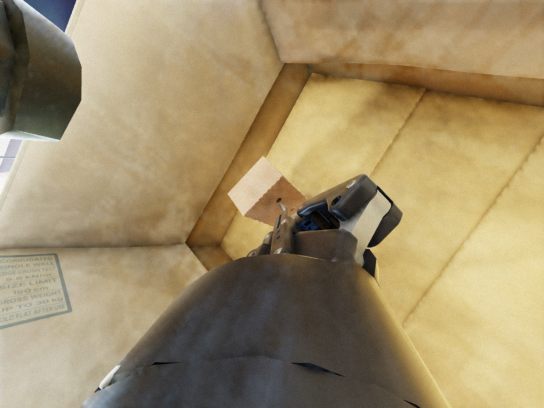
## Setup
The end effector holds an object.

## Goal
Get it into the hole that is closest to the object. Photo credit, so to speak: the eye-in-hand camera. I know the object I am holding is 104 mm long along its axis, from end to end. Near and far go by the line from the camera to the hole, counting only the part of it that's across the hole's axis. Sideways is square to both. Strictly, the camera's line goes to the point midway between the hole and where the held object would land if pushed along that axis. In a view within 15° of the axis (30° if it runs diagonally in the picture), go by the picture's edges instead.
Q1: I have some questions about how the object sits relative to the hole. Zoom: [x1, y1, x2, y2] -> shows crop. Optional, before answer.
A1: [220, 150, 320, 250]
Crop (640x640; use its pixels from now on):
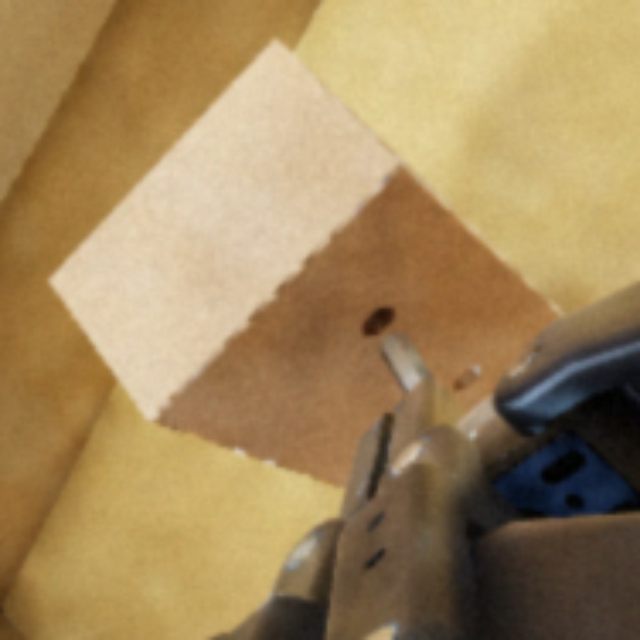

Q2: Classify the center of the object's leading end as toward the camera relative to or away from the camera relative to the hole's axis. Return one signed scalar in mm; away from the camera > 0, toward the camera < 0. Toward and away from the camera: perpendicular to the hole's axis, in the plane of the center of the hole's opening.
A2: +4

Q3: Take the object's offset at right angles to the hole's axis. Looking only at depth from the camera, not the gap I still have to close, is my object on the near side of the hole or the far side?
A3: It's on the far side.

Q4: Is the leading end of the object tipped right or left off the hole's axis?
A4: Right

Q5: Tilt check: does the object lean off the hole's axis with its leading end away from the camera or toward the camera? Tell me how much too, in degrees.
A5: Can't tell exactly from this view: somewhere between 5.0 degrees away and 32.0 degrees away. I'd look again from closer, or from another side.
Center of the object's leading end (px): [392, 342]
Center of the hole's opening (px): [378, 321]
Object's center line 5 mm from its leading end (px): [405, 364]
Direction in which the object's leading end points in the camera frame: [-0.39, -0.70, 0.60]
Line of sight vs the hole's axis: 61.2 degrees
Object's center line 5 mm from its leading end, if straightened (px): [410, 363]
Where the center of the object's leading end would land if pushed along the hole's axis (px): [384, 333]
